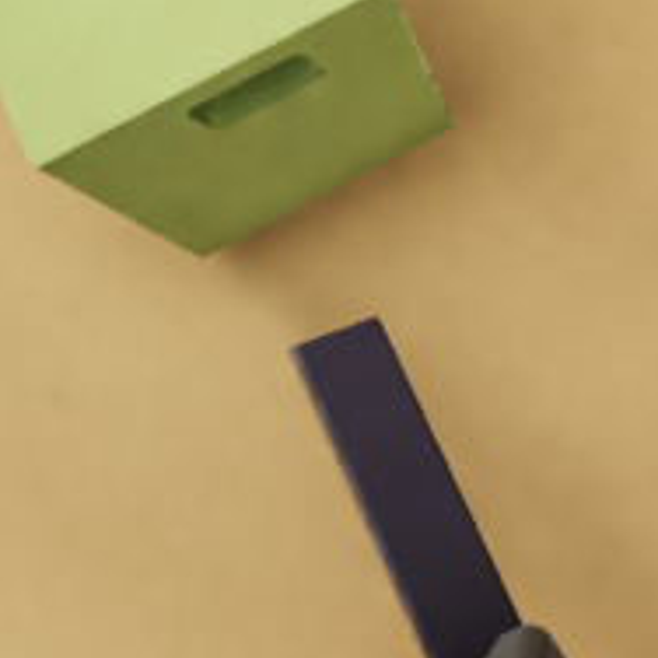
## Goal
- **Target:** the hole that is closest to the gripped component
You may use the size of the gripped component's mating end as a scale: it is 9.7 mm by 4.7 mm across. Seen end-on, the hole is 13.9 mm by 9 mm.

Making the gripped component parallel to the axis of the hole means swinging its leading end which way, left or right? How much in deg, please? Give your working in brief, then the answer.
Leading end at (331, 331)
30 mm back along its center line: (468, 635)
If it were straight, that would be at (474, 631)
The difference has a component of 7.0 px left
At about 11.42 px/mm, that's 7.0 / 11.42 = 0.6 mm
Its tail end leans asin(0.6 / 30) = 1° that way, so its leading end points right
Answer: 1° left
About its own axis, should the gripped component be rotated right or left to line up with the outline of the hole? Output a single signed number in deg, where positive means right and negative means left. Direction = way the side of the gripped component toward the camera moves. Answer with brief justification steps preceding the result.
Across its leading end, its midline runs from (285, 348) to (376, 314)
Matched to the hole, that would run from (286, 353) to (376, 309)
So it's rolled about 26° right
Answer: -26
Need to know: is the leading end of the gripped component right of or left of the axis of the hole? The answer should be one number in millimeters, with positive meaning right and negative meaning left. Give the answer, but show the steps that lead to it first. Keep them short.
Leading end at (331, 331), hole at (257, 93)
Gap along the axis ≈ 26.2 mm
Pushed straight in, it lands at (221, 98)
Its miss has a component of 34.8 px left
Scale that way ≈ 9.97 px/mm
Offset = 34.8 / 9.97 = 3.5 mm
Answer: -3.5
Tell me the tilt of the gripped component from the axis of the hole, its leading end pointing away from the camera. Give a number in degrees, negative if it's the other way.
1
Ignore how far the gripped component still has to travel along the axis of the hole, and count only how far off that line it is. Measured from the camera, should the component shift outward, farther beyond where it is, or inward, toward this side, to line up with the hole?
Outward
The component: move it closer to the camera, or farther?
Farther
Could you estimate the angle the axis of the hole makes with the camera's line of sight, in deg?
68
